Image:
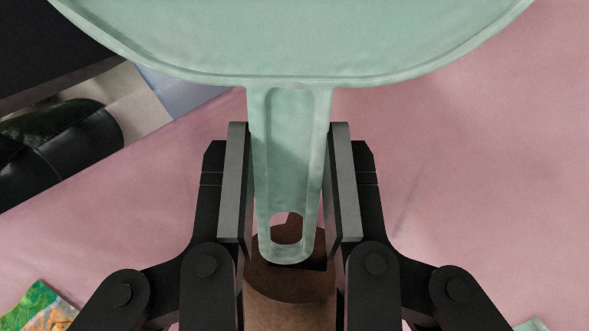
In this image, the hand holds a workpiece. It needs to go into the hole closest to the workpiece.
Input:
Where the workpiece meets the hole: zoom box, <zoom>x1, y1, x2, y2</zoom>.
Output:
<zoom>210, 51, 490, 331</zoom>
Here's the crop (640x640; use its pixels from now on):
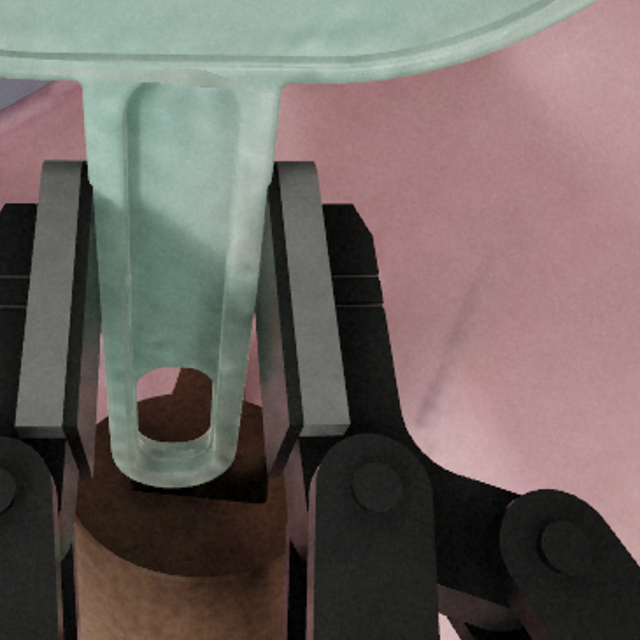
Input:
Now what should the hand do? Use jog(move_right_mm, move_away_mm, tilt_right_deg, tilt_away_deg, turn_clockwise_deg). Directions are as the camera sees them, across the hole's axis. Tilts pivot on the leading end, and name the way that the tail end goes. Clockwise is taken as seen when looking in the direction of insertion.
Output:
jog(4.3, 2.1, 0, 10, 8)
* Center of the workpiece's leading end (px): [173, 472]
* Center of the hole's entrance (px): [196, 472]
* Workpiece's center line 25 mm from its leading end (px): [175, 377]
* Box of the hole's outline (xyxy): [119, 442, 269, 504]
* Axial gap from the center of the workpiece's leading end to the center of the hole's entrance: 1.8 mm
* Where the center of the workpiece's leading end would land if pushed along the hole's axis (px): [172, 479]
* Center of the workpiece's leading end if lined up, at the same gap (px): [196, 465]
